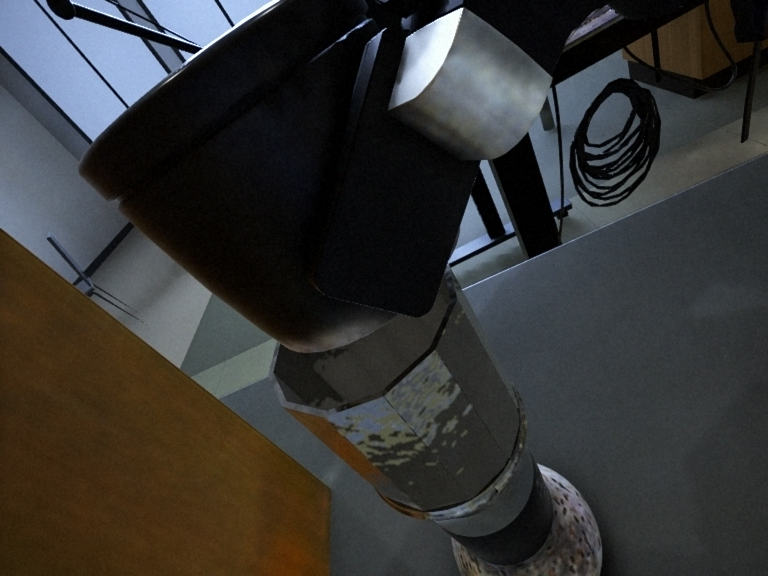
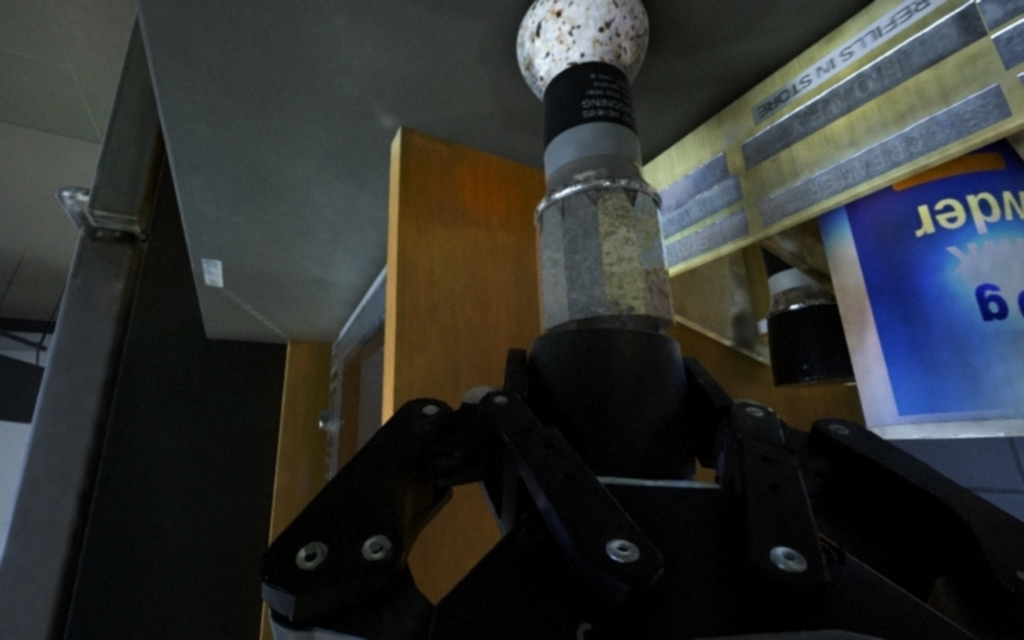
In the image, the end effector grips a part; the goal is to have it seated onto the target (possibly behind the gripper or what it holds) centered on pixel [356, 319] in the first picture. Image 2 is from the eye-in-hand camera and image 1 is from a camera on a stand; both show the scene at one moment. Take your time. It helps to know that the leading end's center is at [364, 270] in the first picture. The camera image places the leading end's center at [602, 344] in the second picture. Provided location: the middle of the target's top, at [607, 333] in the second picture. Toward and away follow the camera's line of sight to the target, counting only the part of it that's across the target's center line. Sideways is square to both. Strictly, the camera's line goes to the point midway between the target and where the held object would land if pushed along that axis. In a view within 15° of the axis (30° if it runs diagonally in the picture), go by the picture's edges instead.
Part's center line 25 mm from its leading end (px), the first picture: [299, 185]
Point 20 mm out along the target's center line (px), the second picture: [612, 385]
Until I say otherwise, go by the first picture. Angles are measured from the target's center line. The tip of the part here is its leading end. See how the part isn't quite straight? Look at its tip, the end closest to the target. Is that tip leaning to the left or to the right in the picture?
Right
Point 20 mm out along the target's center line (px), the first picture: [309, 257]
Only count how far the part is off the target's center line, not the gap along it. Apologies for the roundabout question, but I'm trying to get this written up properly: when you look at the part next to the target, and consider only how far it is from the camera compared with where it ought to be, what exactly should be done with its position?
Move it closer to the camera
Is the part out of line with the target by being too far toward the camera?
No
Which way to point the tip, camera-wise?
Away from the camera.
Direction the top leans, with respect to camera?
Away from the camera.
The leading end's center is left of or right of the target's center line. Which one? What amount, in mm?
8 mm right
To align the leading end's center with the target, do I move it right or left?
Left
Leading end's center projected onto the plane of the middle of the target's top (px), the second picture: [601, 327]
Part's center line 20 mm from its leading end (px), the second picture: [602, 401]
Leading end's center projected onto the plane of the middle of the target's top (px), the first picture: [376, 288]
